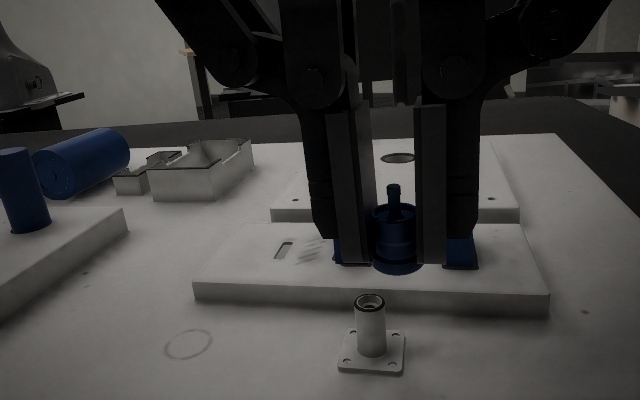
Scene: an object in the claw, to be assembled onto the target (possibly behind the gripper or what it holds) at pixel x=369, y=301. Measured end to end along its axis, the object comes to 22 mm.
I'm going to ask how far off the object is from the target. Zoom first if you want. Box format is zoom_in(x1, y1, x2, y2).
zoom_in(310, 160, 530, 380)
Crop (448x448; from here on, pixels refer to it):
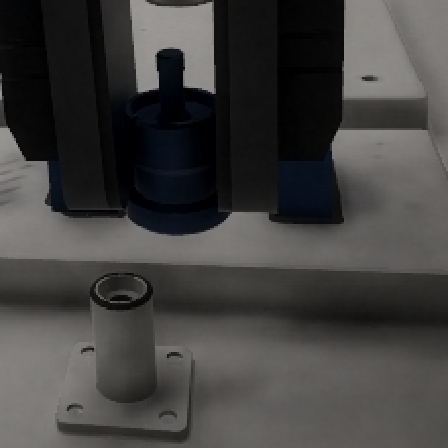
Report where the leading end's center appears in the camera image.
[178, 208]
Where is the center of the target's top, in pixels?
[120, 288]
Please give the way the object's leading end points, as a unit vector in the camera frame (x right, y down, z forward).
[0.11, 0.92, 0.37]
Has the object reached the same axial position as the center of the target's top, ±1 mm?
No
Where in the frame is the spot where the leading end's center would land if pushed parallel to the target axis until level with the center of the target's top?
[181, 283]
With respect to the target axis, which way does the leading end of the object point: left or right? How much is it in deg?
1 degree right
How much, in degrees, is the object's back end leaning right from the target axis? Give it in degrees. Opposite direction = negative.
-1
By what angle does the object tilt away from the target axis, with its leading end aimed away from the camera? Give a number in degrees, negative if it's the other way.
1
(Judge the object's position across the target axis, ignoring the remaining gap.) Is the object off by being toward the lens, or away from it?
Away from the lens, 0.8 mm.
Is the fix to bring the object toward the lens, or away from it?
Toward the lens, 0.8 mm.
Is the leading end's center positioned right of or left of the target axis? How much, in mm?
8.1 mm right
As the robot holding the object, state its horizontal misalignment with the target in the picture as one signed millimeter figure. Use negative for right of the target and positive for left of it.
-8.1 mm
